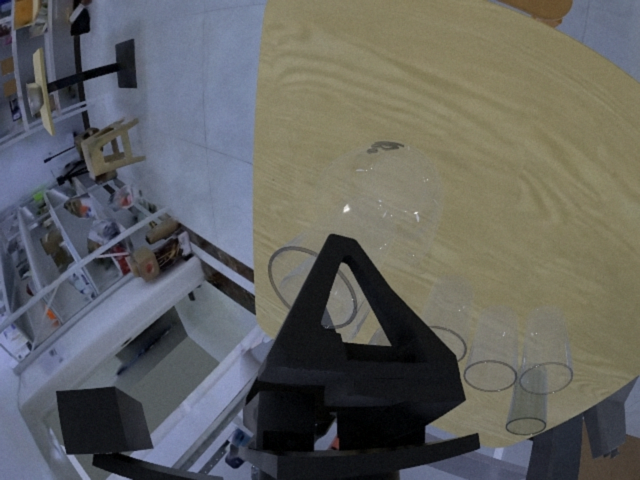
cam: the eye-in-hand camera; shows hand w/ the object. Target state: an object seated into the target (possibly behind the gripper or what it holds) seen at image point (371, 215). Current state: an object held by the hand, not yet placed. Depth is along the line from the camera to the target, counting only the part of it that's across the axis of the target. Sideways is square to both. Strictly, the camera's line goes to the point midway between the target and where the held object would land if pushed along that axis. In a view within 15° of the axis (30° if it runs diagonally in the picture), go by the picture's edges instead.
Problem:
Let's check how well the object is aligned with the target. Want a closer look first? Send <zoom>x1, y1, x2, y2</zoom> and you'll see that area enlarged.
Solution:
<zoom>210, 90, 470, 350</zoom>
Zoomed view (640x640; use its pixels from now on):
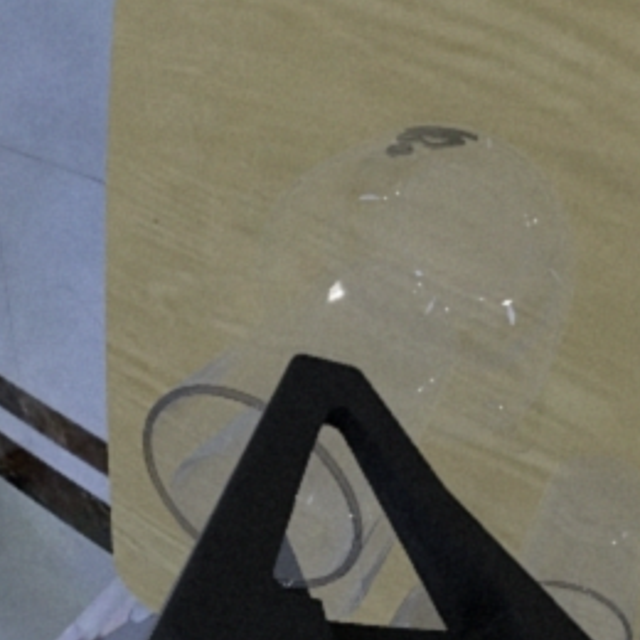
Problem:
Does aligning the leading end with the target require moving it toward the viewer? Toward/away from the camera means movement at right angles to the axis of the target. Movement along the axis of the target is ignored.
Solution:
yes
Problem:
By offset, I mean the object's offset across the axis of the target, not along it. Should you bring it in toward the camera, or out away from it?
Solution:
In toward the camera
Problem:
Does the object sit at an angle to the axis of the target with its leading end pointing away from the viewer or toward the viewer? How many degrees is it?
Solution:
1 deg away
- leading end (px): x=383, y=329
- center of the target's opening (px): x=397, y=310
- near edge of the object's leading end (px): x=428, y=276
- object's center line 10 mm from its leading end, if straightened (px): x=370, y=346
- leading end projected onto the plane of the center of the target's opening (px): x=386, y=326
